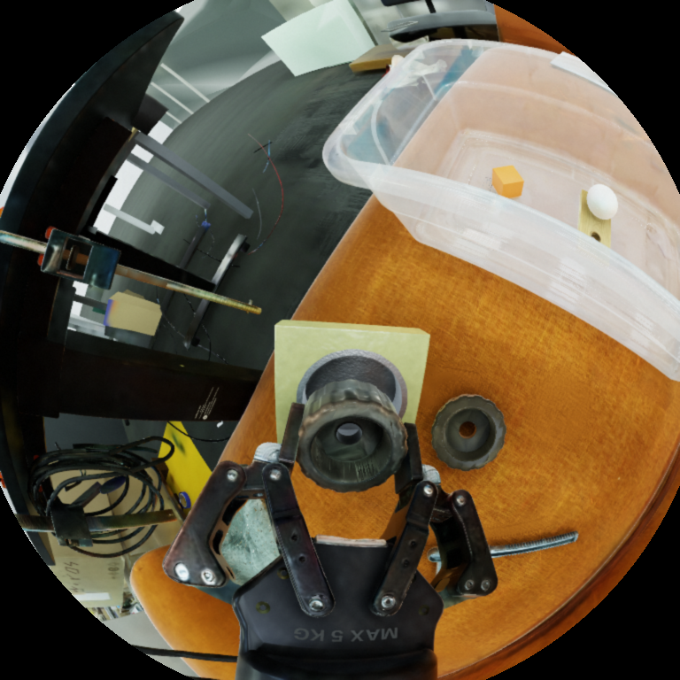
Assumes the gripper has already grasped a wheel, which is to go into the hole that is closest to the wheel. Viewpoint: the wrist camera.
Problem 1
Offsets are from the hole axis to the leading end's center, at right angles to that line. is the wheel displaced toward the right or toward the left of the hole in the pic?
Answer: toward the left
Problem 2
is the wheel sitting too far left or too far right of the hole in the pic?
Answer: too far left
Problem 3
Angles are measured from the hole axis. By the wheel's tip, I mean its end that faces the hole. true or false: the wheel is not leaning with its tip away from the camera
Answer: false
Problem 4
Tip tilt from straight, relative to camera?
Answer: 4° away from the camera.
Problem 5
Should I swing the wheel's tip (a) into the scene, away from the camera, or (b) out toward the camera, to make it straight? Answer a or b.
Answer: b
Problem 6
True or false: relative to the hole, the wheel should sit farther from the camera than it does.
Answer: False
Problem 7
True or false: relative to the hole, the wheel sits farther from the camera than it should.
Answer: True
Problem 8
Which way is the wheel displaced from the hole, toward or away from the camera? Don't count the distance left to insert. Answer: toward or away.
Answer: away
